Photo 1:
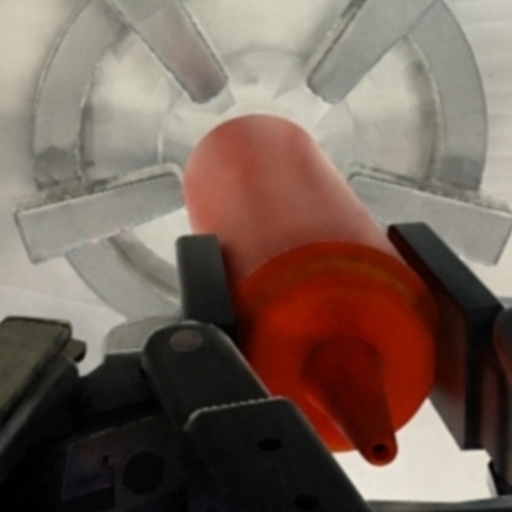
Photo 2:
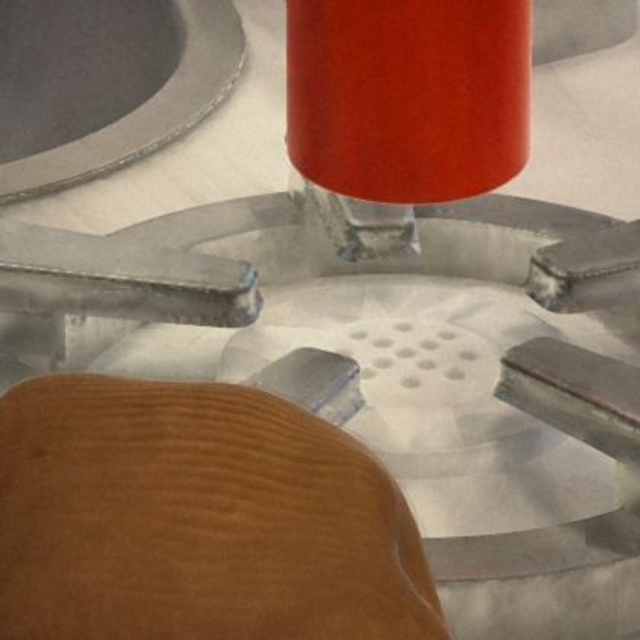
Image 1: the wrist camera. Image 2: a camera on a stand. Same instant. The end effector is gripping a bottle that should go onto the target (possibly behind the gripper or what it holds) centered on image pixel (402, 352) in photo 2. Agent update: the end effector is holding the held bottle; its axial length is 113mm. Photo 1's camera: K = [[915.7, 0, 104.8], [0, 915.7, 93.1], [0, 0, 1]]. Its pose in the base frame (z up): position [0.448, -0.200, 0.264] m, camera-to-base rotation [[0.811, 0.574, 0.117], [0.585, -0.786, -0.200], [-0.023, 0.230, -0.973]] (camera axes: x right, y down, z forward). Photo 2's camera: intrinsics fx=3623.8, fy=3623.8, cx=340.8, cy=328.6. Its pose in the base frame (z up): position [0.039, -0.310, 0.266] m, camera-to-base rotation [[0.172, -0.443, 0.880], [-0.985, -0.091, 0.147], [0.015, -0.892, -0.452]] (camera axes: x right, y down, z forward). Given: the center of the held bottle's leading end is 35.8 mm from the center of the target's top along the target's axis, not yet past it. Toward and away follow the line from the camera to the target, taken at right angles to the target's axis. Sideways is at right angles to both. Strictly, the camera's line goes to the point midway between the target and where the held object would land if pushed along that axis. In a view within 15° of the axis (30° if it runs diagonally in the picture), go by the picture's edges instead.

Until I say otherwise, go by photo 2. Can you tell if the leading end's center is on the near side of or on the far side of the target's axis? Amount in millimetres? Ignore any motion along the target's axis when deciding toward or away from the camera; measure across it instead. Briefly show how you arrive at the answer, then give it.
Photo 2: leading end at [408, 156], target at [402, 352]
Photo 1: leading end at [255, 182], target at [259, 151]
Let g be the gap along the axis, d the offset away from photo 2's camera, and s the offset to the right in photo 2
s ≈ 0.2 mm
In photo 2 it looks 28.7 mm out along the axis: 0.89 g + 0.46 d = 28.7
In photo 1 it looks 6.3 mm out along the axis: 0.32 g + 0.77 d + 0.56 s = 6.3
Solving: g = 35.8 mm, d = -6.8 mm
=> Near side, 6.8 mm

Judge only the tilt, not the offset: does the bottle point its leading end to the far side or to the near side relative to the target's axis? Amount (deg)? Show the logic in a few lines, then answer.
Leading end at [408, 156]
20 mm back along its center line: [409, 29]
If it were straight, that would be at [412, 28]
The difference has a component of 0.5 px to the near side
At about 2.63 px/mm, that's 0.5 / 2.63 = 0.2 mm
Its tail end leans asin(0.2 / 20) = 1° that way, so its leading end points to the far side
=> Far side, 1 degree

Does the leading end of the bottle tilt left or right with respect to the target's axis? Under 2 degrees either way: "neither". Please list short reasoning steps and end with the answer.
Leading end at [408, 156]
20 mm back along its center line: [409, 29]
If it were straight, that would be at [412, 28]
The difference has a component of 2.6 px left
At about 6.97 px/mm, that's 2.6 / 6.97 = 0.4 mm
Its tail end leans asin(0.4 / 20) = 1° that way, so its leading end points right
=> neither
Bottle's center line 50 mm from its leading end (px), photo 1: [290, 261]
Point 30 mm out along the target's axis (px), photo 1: [276, 186]
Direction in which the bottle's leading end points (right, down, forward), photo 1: [0.02, -0.21, 0.98]
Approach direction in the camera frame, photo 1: [0.02, -0.23, 0.97]
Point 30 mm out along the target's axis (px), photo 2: [406, 173]
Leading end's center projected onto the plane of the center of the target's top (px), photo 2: [403, 373]
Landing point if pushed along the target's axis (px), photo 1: [237, 141]

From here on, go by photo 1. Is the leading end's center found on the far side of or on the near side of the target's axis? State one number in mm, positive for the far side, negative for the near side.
-5.3

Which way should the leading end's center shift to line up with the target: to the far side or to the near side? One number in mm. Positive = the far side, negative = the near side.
5.3
